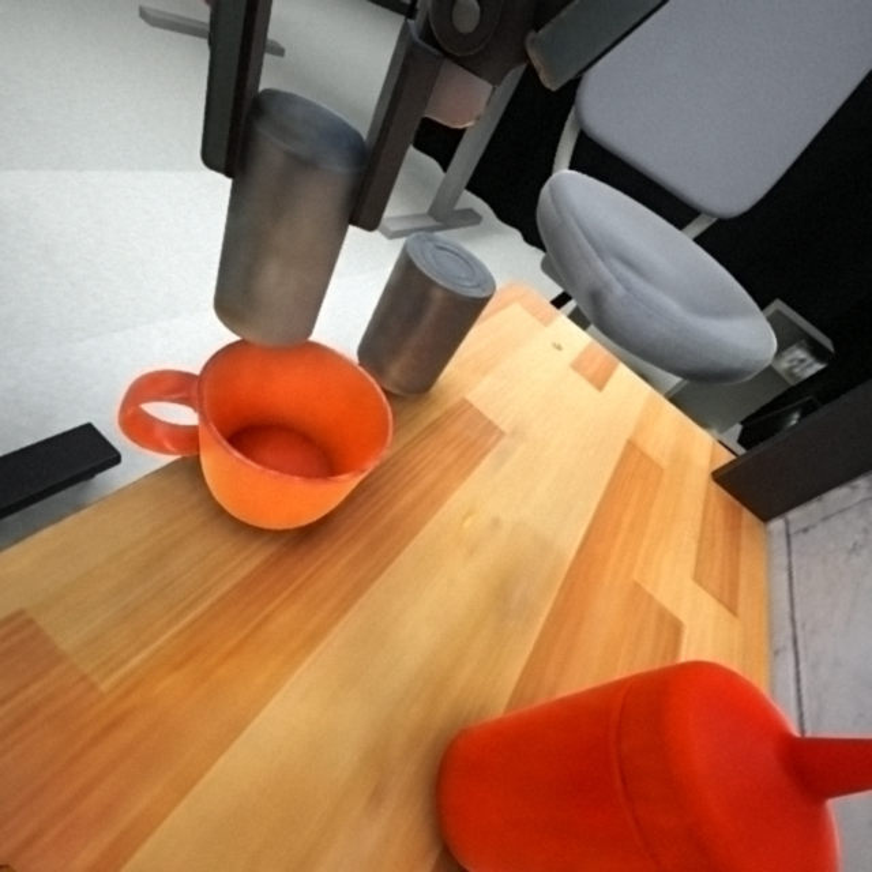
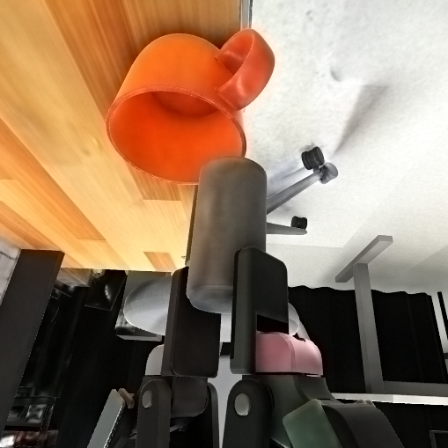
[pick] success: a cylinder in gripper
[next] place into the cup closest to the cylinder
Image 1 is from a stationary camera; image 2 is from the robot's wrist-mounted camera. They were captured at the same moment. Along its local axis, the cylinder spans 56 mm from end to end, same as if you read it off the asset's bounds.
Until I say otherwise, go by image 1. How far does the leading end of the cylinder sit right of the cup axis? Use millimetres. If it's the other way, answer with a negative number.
-17.6
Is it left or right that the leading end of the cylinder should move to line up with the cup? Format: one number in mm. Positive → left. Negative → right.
-17.6
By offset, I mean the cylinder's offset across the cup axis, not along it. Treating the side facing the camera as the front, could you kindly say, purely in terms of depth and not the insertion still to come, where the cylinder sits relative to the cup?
Behind it
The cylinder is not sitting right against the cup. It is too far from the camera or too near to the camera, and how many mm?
Too far from the camera, by 17.1 mm.
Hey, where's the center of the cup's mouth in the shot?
(304, 401)
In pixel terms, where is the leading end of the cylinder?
(265, 315)
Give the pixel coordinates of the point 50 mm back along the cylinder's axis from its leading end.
(308, 142)
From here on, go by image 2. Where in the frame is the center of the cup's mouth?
(178, 145)
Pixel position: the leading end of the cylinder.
(233, 176)
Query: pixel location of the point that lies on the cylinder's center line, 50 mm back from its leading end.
(225, 292)
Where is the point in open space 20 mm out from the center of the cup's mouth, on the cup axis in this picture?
(171, 184)
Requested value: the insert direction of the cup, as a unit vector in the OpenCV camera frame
[0.04, -0.91, 0.42]
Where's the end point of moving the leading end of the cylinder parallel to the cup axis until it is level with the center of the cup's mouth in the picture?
(235, 153)
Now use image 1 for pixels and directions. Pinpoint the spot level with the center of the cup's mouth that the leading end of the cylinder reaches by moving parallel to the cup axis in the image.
(257, 345)
